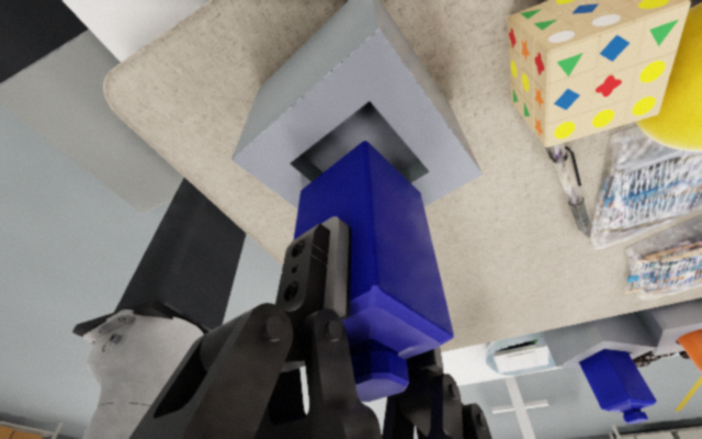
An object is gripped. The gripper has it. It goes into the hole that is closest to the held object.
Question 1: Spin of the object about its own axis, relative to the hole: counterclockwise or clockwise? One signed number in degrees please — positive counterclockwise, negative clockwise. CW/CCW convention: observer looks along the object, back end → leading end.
3

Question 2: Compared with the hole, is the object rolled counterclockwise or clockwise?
Counterclockwise

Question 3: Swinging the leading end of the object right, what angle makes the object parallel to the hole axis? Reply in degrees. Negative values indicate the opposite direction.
-1

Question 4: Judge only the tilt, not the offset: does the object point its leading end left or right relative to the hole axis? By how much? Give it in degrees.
1° right

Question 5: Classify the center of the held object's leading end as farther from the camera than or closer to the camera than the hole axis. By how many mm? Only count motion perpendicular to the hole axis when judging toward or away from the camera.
12.2 mm farther

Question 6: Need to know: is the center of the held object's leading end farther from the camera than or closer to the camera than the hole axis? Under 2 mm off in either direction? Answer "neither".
Farther

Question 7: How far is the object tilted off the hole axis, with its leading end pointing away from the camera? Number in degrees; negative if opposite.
0

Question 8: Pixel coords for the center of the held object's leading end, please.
(361, 191)

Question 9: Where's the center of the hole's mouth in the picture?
(360, 167)

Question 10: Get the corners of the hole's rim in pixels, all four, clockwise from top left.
(288, 163), (369, 100), (430, 171), (354, 217)

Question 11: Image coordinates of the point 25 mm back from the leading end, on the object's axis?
(362, 227)

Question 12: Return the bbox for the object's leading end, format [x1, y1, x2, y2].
[299, 138, 422, 233]

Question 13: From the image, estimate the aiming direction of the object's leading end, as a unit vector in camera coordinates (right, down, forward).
[-0.01, -0.71, 0.70]

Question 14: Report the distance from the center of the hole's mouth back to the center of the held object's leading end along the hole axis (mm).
4.1

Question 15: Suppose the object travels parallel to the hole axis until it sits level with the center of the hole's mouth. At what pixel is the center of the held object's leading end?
(360, 186)
